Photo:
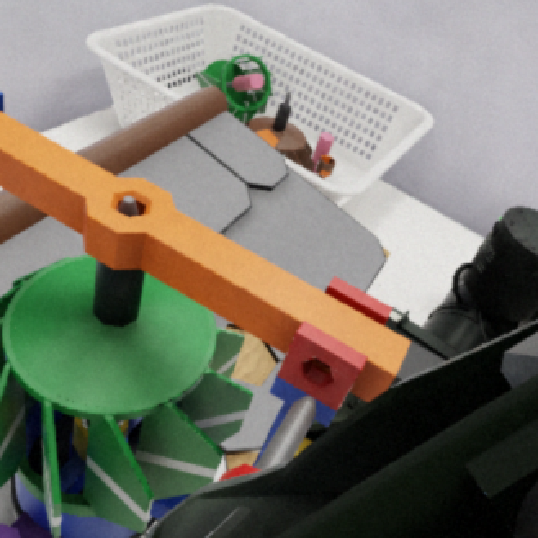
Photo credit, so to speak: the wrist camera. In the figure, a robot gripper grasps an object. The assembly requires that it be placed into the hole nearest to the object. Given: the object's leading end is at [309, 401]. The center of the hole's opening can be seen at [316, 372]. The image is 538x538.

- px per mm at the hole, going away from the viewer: 2.7
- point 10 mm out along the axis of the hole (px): [300, 400]
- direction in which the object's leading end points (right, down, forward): [0.36, -0.36, 0.86]
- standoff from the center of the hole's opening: 6.4 mm
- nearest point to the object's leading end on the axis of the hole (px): [306, 390]
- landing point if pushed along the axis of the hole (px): [319, 383]

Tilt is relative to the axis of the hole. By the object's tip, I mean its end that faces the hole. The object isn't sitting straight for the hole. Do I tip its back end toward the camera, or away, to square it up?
Away

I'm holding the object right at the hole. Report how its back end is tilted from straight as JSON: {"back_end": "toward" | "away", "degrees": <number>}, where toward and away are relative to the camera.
{"back_end": "toward", "degrees": 11}

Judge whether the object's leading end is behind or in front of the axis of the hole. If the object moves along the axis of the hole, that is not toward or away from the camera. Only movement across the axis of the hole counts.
behind

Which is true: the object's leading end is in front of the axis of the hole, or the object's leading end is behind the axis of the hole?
behind

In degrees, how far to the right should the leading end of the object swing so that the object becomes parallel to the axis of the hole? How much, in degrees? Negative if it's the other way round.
0

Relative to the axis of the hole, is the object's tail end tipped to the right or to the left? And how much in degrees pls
0°
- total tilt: 11°
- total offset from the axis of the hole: 3.6 mm
